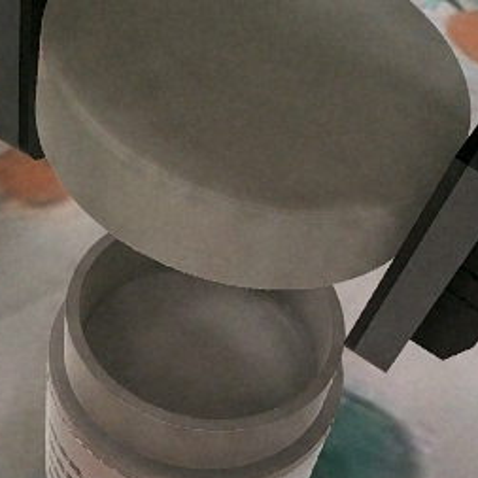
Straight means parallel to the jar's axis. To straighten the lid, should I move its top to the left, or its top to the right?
Top to the left
